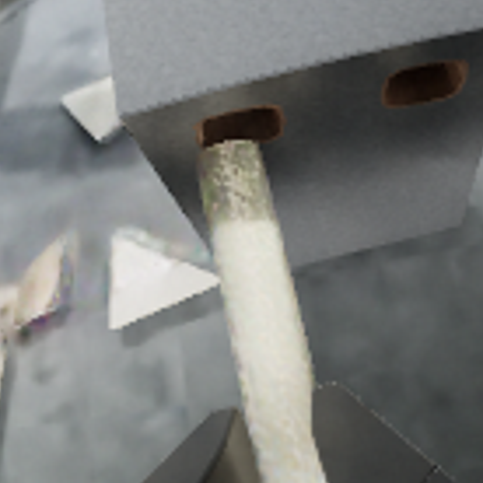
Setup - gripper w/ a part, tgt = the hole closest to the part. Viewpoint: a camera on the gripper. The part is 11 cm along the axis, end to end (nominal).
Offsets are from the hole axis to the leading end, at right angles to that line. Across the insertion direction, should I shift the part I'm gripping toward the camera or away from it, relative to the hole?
I should shift it toward the camera.
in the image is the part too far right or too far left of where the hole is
too far left
